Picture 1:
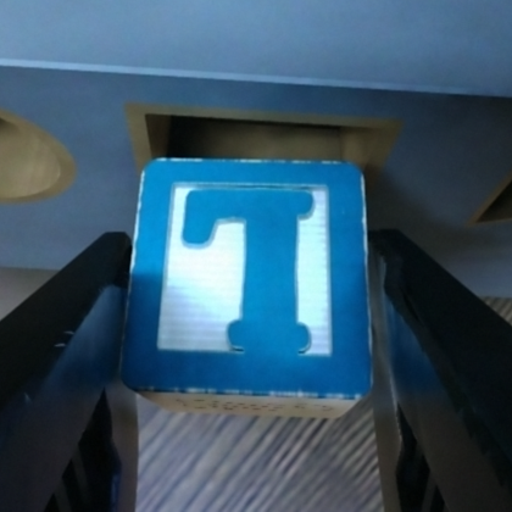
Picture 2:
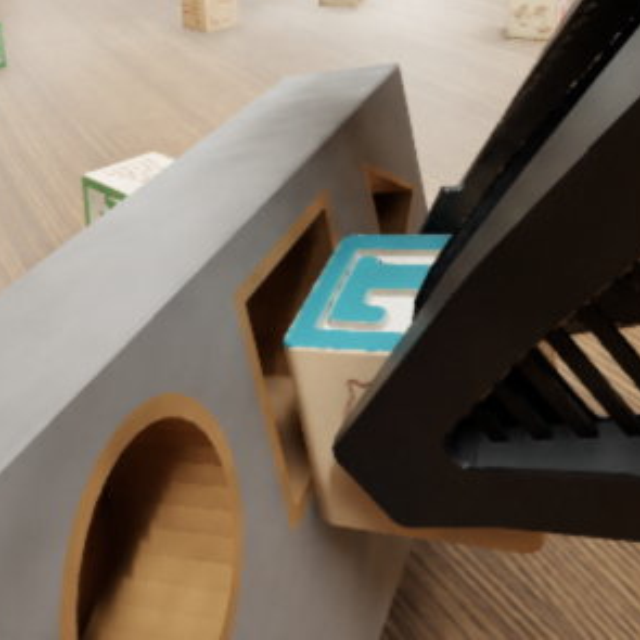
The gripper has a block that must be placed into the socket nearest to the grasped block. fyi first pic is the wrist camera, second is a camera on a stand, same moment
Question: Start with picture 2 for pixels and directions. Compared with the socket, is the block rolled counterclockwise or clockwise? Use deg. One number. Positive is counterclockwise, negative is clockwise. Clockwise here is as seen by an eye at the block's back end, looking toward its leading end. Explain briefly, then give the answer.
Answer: Across its leading end, its midline runs from (312, 284) to (347, 451)
Matched to the socket, that would run from (315, 280) to (345, 456)
So it's rolled about 5° counterclockwise
=> 5
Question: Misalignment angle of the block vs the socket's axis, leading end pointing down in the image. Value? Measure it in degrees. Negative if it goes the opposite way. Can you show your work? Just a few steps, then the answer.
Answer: Leading end at (330, 370)
10 mm back along its center line: (396, 375)
If it were straight, that would be at (395, 372)
The difference has a component of 3.1 px down in the image
At about 7.18 px/mm, that's 3.1 / 7.18 = 0.4 mm
Its back end leans asin(0.4 / 10) = 2° that way, so its leading end points up in the image
=> -2
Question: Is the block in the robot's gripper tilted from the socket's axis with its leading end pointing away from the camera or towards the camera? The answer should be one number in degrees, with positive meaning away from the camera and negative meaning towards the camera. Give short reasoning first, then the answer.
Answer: If it were straight, the block would be seen about 68° from end-on
It's seen about 70° from end-on
Its back end leans 70 - 68 = 2° away from the camera, so its leading end points towards the camera
=> -2
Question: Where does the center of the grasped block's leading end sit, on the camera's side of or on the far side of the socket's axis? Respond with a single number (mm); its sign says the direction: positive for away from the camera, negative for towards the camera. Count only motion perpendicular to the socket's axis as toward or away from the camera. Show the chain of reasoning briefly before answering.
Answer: Picture 2: leading end at (330, 370), socket at (311, 346)
Picture 1: leading end at (254, 198), socket at (256, 173)
Let g be the gap along the axis, d the offset away from picture 2's camera, and s the offset downward in picture 2
s ≈ 3.5 mm
In picture 2 it looks 2.9 mm out along the axis: 0.92 g + 0.39 d - 0.01 s = 2.9
In picture 1 it looks -0.1 mm across the axis (right is positive): 0.83 d - 0.55 s = -0.1
Solving: g = 2.3 mm, d = 2.2 mm
=> 2.2
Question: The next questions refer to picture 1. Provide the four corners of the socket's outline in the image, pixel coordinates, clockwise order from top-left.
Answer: (144, 113), (382, 128), (342, 219), (159, 208)
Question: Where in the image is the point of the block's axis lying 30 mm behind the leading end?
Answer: (248, 404)
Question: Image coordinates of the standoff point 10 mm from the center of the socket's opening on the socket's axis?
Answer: (253, 234)
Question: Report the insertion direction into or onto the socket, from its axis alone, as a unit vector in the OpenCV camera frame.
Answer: [0.05, -0.85, 0.52]
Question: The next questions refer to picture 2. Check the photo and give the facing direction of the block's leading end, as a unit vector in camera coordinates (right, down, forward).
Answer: [-0.89, 0.05, 0.44]
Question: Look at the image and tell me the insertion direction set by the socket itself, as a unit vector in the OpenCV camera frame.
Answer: [-0.88, 0.10, 0.47]
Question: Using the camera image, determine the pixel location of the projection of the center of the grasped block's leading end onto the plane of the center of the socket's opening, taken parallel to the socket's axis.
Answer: (316, 370)
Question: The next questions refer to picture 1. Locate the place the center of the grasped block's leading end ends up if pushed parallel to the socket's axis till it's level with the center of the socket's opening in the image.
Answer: (255, 185)
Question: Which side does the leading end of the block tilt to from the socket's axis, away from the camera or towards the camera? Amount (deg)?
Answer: towards, 3°
